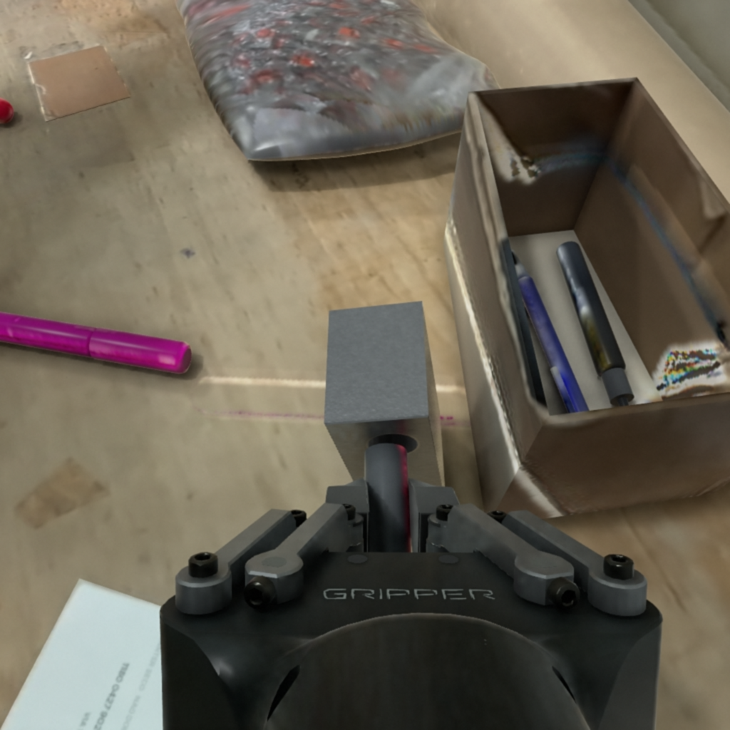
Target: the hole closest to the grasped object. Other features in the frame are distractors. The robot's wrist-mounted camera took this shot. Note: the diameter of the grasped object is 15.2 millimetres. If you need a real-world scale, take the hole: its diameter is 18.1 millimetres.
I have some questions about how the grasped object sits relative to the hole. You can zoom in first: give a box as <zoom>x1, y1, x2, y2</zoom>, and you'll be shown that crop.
<zoom>300, 400, 460, 560</zoom>
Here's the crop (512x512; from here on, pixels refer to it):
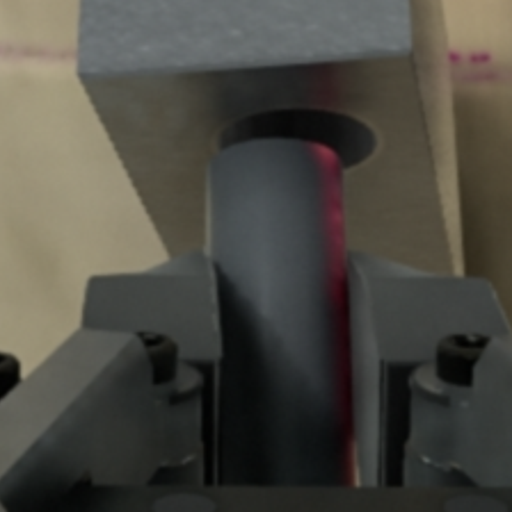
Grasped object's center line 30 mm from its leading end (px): [281, 428]
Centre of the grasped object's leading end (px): [275, 168]

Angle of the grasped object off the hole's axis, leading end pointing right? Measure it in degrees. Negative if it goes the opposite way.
0

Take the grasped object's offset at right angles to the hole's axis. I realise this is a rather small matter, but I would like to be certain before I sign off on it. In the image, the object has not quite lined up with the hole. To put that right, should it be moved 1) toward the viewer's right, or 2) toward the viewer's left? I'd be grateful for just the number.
1

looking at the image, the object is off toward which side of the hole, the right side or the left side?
the left side
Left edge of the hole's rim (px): [216, 144]
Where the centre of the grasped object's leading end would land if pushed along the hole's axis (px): [274, 144]
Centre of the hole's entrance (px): [297, 143]
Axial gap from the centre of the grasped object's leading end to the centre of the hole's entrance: 3 mm
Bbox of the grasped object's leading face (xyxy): [206, 138, 343, 197]
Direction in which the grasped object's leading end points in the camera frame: [0.00, -0.83, 0.55]
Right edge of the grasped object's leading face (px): [343, 167]
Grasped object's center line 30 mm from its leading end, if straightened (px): [278, 429]
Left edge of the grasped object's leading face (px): [207, 169]

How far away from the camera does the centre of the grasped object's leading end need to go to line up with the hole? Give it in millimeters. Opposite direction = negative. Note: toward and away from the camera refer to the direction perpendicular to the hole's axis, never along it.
0

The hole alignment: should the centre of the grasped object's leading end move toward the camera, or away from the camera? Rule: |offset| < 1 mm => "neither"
neither
